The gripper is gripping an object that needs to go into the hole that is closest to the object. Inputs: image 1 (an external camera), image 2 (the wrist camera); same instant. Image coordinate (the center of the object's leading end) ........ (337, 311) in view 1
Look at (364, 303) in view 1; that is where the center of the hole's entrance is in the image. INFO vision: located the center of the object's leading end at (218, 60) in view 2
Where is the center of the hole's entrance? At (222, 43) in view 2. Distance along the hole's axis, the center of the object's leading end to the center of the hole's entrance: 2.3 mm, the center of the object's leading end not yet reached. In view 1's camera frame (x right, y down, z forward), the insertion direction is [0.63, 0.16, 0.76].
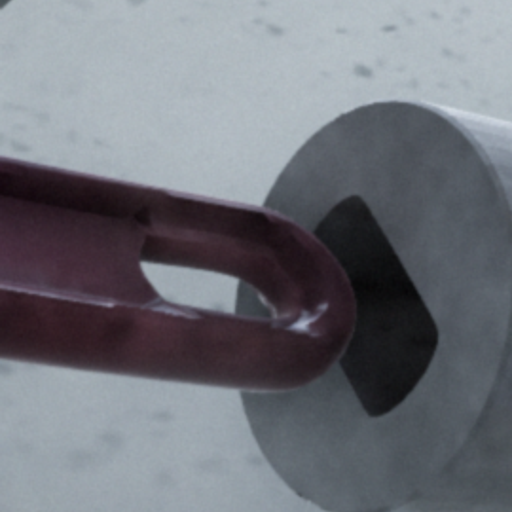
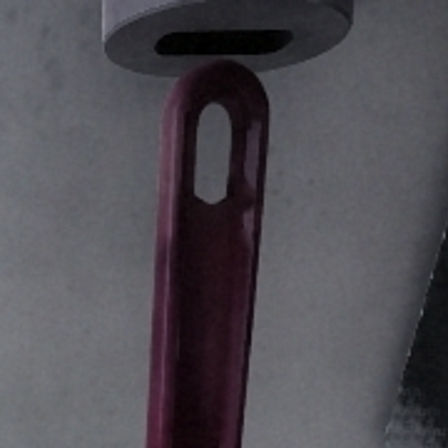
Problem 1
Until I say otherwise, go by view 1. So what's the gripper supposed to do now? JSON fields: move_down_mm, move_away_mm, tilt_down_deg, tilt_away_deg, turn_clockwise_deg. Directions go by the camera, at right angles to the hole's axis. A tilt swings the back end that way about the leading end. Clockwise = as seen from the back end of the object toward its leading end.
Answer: {"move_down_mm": -1.2, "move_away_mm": -1.2, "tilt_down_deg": 1, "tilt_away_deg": 0, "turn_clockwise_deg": -10}
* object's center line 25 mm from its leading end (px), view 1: (129, 278)
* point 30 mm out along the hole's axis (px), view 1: (115, 268)
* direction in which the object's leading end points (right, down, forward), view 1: [0.64, 0.17, 0.75]
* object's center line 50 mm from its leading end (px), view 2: (201, 342)
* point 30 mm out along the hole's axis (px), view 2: (214, 219)
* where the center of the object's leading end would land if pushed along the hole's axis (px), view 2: (219, 46)
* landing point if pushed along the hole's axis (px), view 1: (355, 314)
